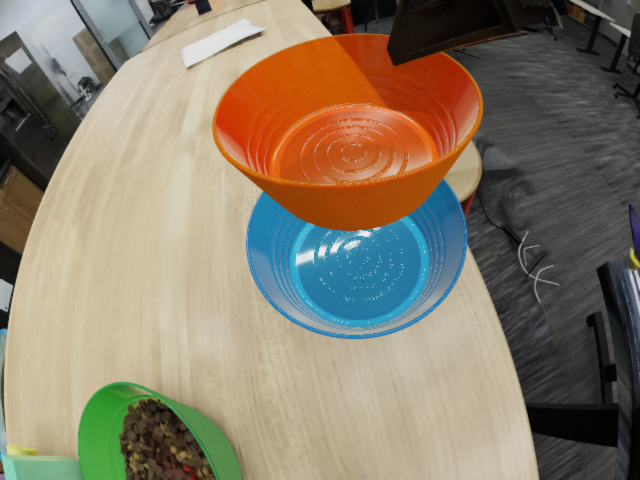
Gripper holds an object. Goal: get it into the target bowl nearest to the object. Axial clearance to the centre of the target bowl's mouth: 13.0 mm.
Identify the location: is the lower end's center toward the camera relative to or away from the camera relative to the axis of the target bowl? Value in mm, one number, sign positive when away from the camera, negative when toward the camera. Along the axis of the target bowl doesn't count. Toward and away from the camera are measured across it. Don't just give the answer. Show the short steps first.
Lower end at [353, 156], target bowl at [354, 221]
Gap along the axis ≈ 13.0 mm
Pushed straight in, it lands at [354, 172]
Its miss has a component of 49.1 px away from the camera
Scale that way ≈ 1.44 px/mm
Offset = 49.1 / 1.44 = 34.1 mm
So: 34.1
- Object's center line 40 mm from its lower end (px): [345, 96]
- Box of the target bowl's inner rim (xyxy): [249, 145, 463, 332]
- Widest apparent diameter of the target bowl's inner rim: 215 px
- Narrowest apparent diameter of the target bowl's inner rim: 187 px
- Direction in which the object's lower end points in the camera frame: [0.17, 0.46, 0.87]
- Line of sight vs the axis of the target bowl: 32°
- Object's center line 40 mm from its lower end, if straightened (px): [346, 96]
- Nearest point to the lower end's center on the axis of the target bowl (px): [353, 207]
